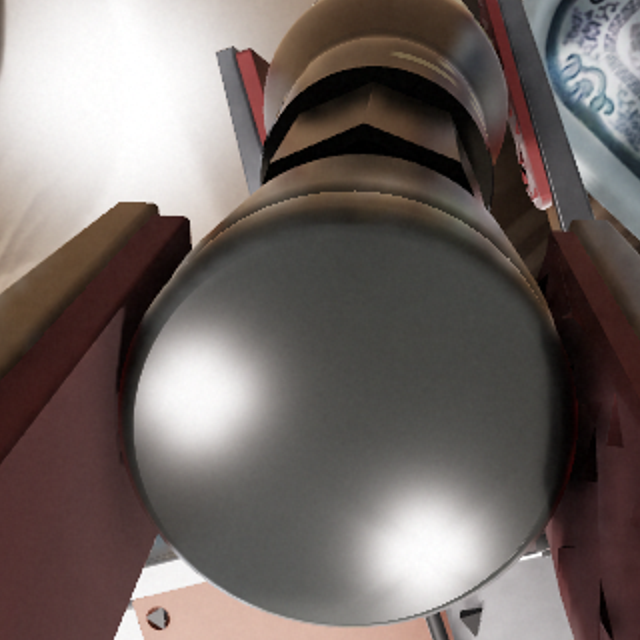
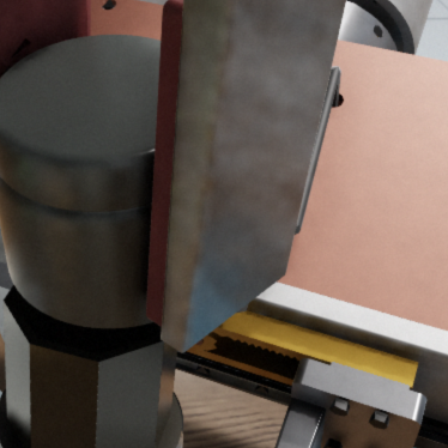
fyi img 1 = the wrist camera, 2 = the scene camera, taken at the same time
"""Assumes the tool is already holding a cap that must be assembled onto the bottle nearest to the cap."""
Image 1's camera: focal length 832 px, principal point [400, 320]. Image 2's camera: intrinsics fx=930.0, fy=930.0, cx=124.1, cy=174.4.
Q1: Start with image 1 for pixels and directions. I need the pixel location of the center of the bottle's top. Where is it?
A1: [367, 252]

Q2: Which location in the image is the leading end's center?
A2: [362, 320]

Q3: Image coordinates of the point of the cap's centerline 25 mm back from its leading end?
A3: [348, 430]

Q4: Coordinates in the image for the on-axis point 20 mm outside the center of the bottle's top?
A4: [356, 340]

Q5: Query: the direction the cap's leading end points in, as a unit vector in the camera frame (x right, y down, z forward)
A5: [-0.01, -0.29, 0.96]

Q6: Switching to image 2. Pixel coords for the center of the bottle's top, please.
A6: [93, 298]

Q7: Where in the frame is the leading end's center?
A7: [116, 247]

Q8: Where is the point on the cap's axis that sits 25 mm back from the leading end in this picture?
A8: [103, 101]

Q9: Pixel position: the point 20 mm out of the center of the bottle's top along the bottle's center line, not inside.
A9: [96, 182]

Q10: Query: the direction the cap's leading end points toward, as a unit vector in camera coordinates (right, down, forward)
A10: [0.06, 0.79, 0.61]

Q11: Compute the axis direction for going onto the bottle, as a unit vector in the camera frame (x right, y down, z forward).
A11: [-0.04, 0.84, 0.54]

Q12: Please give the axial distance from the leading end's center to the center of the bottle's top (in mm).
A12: 7 mm

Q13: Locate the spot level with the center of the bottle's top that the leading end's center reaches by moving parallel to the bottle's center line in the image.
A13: [114, 285]

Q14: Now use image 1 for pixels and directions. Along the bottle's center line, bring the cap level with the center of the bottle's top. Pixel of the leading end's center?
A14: [366, 291]

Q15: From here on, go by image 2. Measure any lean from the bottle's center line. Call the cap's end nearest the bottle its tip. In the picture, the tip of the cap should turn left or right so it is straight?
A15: left

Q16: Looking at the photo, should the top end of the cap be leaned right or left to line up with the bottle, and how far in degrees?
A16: Right, 6°

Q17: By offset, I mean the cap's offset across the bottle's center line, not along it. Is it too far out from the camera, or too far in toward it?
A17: Too far out from the camera, 3 mm.

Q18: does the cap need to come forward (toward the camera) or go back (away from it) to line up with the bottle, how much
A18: forward, 3 mm

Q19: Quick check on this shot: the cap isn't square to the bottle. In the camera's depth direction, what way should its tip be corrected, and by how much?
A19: Toward the camera, 6°
